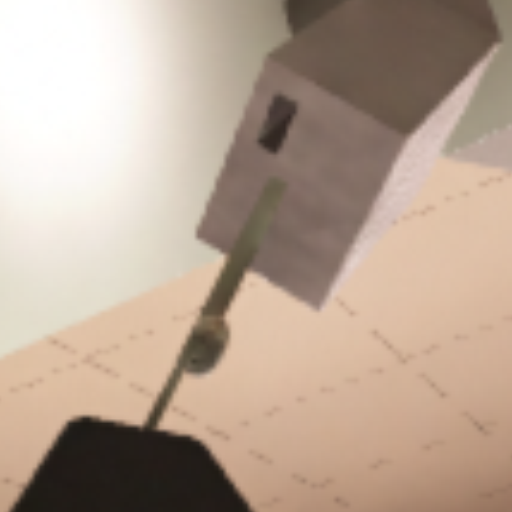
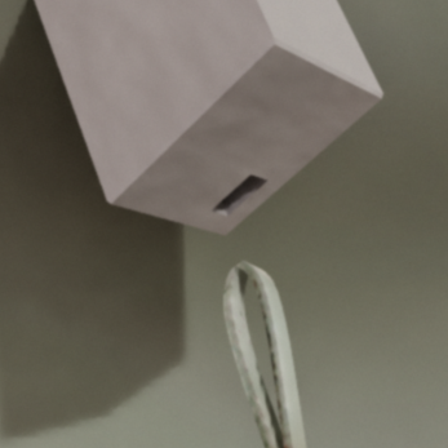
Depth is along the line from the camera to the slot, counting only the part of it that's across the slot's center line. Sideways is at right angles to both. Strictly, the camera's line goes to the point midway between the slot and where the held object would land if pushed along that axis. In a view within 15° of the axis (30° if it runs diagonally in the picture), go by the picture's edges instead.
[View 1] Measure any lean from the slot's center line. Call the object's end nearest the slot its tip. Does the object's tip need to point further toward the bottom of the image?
Yes

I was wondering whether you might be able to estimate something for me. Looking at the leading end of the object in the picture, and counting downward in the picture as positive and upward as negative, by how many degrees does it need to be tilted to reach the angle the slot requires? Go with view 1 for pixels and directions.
+10°

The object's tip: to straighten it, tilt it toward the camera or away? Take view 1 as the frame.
Toward, by 5°.

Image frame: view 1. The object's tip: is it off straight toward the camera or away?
Away, by 5°.

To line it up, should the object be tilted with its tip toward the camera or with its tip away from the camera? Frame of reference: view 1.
Tilt it 5° with its tip toward the camera.

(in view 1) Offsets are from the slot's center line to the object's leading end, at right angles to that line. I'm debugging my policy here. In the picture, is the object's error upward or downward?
Downward

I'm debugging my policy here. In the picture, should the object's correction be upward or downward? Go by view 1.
Upward

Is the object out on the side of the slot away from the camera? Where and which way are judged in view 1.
No

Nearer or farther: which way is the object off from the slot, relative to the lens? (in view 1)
Nearer
